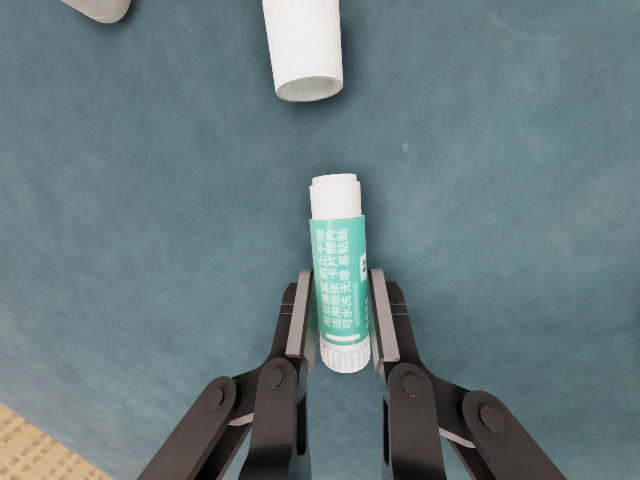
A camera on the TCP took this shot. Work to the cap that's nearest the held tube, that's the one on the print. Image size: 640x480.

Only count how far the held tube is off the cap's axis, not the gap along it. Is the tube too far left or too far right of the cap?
right
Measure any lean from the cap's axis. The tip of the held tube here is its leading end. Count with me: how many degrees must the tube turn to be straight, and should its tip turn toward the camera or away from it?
9 degrees, toward the camera.
